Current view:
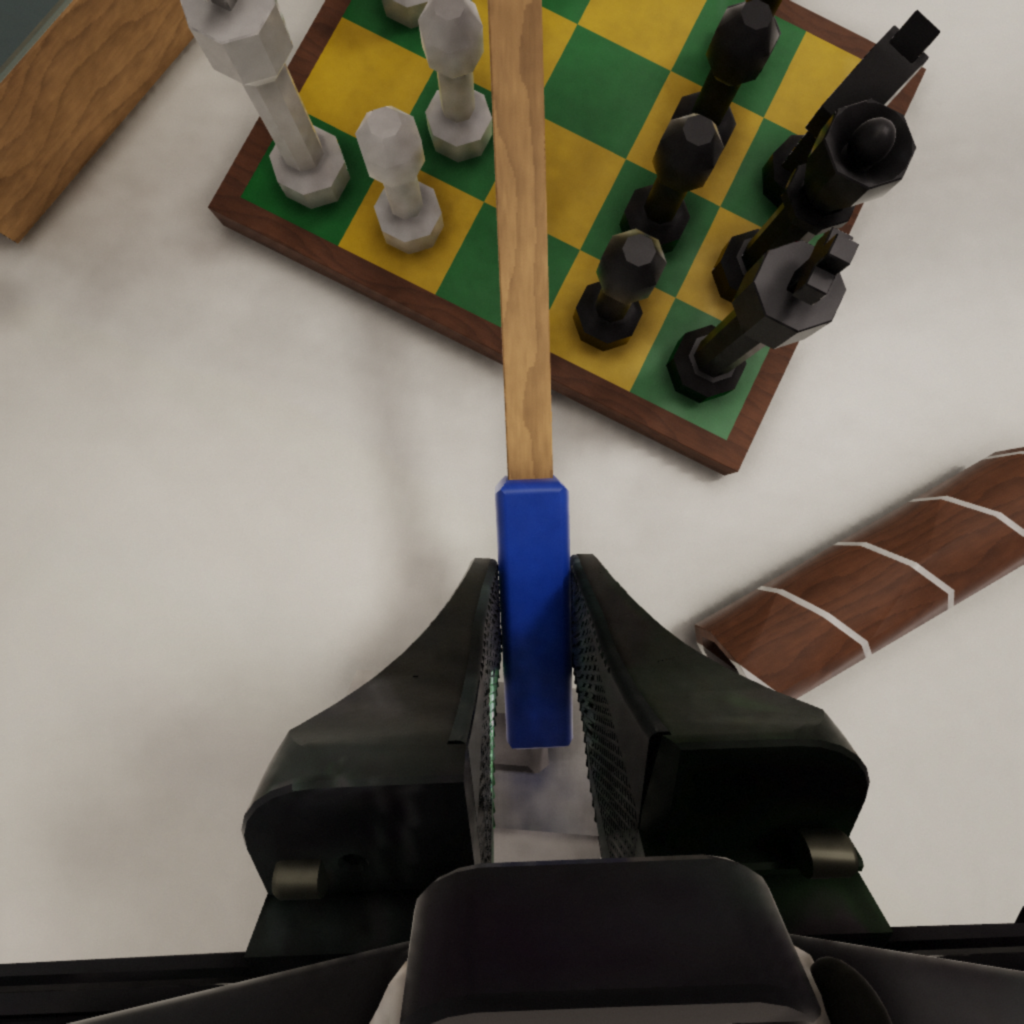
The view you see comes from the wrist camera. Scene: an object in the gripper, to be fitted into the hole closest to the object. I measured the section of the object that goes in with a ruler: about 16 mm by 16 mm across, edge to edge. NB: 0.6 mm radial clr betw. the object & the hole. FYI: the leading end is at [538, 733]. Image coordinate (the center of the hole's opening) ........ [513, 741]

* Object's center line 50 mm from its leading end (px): [532, 542]
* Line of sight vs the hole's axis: 41 degrees
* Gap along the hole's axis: 3.3 mm
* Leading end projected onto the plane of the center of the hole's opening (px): [536, 742]
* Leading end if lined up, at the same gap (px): [515, 731]

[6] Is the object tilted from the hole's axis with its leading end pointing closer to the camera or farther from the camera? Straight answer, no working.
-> Closer

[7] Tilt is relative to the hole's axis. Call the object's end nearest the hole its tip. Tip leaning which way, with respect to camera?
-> Toward the camera.

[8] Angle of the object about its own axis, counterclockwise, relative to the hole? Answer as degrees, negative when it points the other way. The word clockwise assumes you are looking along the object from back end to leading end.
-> 2

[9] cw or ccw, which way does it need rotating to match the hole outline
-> cw
